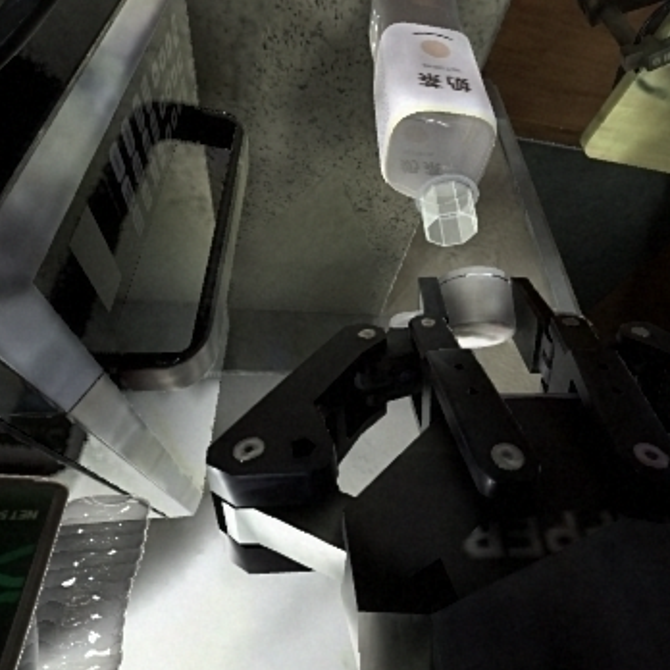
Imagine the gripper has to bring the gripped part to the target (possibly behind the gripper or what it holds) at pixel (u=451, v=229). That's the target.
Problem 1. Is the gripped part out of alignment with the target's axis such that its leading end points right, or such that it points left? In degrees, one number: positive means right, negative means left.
6.3
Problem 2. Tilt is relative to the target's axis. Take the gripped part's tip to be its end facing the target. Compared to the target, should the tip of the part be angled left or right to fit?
Left.
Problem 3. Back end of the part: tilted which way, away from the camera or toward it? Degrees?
Away from the camera, 6.5°
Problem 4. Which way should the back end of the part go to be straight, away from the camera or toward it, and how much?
Toward the camera, 6.5 degrees.
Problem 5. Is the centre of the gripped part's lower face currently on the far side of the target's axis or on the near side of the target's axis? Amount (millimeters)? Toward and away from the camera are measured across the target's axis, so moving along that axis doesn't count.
Near side, 8.8 mm
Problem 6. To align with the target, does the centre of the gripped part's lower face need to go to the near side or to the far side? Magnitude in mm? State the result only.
Far side, 8.8 mm
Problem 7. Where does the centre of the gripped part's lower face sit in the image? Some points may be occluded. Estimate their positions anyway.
(471, 283)
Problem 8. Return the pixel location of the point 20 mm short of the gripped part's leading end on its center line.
(475, 330)
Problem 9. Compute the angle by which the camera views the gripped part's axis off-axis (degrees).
65.6°
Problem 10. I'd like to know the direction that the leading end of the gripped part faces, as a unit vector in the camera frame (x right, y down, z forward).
[-0.01, -0.90, 0.44]
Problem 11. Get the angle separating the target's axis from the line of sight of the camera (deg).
51.4°
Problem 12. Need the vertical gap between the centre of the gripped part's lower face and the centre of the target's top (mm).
36.4 mm
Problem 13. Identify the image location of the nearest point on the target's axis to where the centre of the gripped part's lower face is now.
(464, 295)
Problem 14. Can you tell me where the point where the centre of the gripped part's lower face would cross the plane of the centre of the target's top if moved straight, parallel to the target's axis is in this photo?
(457, 216)
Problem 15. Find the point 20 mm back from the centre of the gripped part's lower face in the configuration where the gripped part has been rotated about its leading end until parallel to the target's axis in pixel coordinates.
(481, 327)
